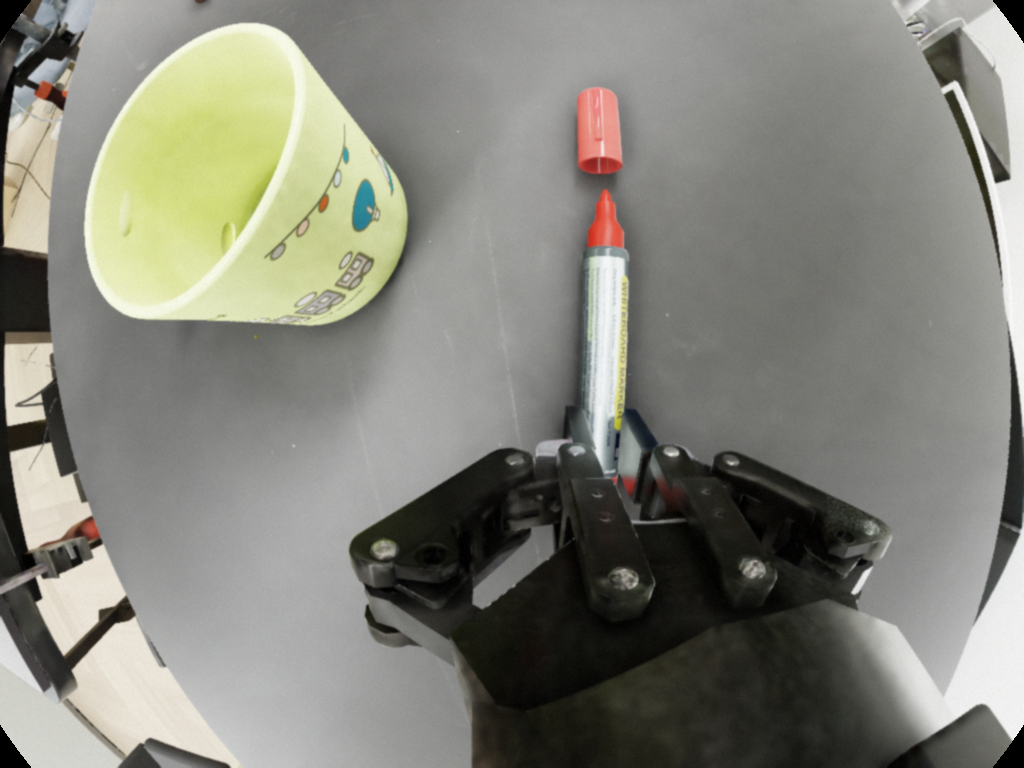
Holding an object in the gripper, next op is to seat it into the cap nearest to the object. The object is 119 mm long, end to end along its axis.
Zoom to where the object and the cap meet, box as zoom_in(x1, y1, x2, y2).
zoom_in(520, 130, 660, 270)
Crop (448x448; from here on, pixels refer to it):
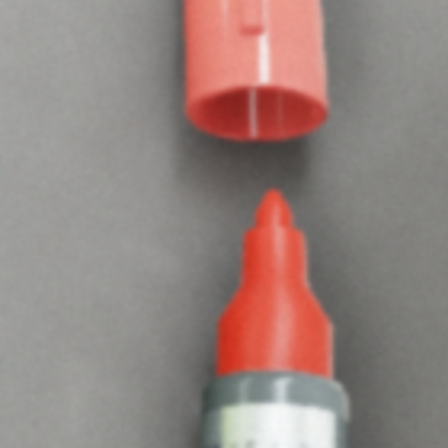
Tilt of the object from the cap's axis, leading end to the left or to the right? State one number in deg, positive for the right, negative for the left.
0
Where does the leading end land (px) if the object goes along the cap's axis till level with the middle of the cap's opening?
(271, 122)
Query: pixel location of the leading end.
(273, 190)
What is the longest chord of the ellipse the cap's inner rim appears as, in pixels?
119 px
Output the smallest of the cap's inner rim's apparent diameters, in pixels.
47 px
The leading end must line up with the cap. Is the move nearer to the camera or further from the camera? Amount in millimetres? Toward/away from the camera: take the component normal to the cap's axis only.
Nearer, 2.5 mm
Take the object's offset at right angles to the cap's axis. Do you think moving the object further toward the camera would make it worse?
No
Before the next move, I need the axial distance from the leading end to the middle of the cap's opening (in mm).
9.7 mm
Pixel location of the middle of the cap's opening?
(256, 114)
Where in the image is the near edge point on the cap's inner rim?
(255, 89)
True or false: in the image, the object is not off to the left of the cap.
True
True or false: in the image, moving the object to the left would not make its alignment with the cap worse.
True
